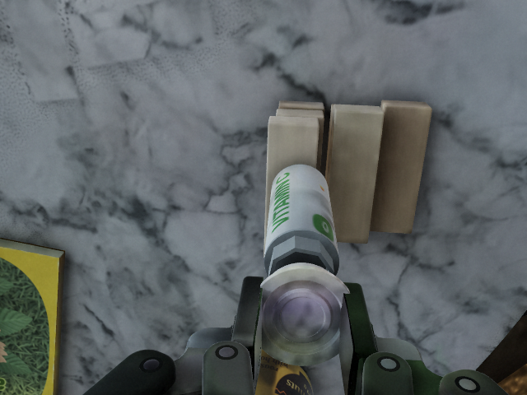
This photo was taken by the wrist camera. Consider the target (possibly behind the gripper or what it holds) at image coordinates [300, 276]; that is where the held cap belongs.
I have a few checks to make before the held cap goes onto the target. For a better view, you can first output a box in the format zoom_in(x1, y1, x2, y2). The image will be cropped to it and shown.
zoom_in(230, 200, 380, 350)
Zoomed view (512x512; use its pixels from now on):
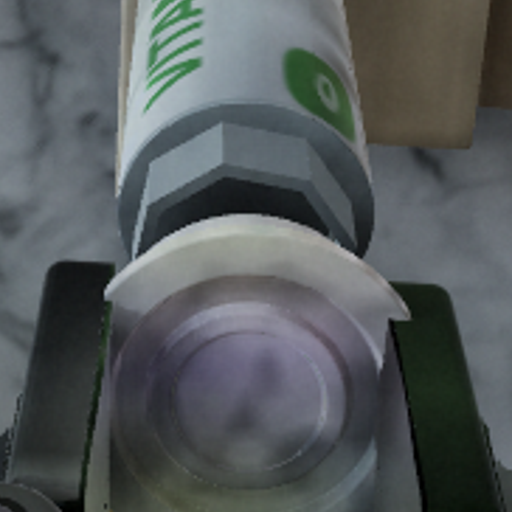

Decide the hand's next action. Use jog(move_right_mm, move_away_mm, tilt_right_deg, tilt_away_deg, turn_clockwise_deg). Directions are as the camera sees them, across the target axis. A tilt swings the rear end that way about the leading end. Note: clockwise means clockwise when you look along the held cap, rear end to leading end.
jog(-0.2, -5.2, -1, 9, 0)
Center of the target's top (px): (242, 262)
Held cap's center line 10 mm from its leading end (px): (247, 389)
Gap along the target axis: 7.2 mm
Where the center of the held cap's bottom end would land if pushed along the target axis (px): (244, 304)
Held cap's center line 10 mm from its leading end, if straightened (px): (246, 403)
